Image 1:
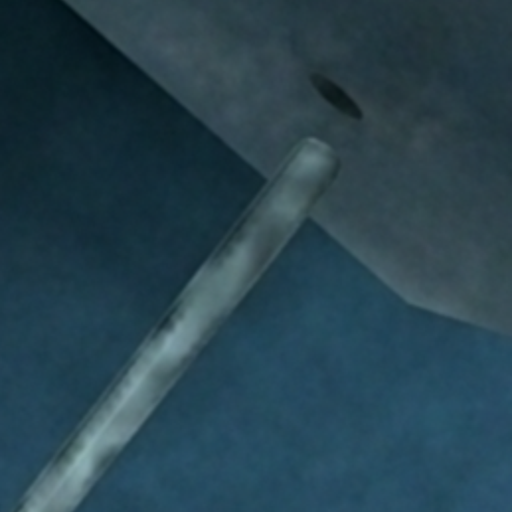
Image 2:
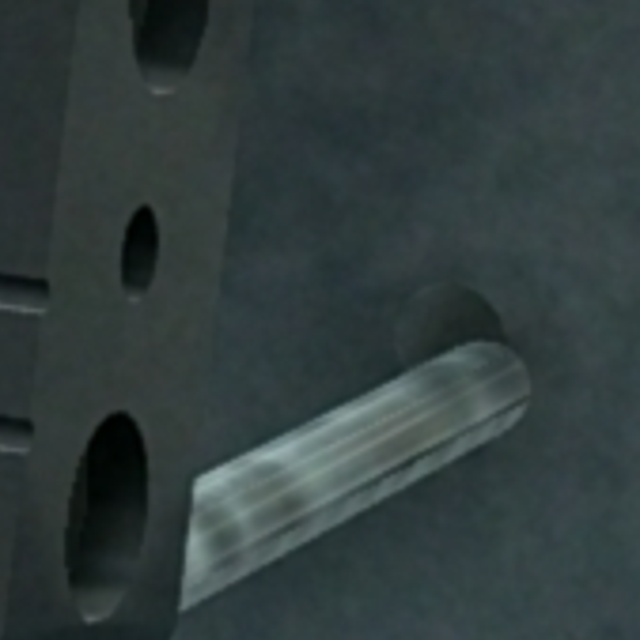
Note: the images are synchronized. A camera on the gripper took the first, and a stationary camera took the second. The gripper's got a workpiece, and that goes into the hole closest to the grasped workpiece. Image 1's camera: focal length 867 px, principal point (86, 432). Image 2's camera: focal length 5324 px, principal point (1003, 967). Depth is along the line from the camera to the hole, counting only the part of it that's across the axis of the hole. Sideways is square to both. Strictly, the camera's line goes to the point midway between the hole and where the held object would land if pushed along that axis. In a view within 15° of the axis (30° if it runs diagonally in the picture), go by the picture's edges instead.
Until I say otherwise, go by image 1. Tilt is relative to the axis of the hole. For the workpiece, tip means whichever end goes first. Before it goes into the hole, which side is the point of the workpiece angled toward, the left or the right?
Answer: It's angled toward the left.
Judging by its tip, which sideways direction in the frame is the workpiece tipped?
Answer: Left
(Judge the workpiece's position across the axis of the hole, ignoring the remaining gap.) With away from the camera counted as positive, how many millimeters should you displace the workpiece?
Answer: -2.6 mm
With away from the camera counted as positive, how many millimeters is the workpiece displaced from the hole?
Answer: 2.6 mm
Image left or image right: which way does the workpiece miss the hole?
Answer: Image right
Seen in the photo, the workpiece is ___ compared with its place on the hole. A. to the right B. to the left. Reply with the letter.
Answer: A
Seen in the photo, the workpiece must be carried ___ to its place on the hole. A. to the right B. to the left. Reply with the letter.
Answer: B
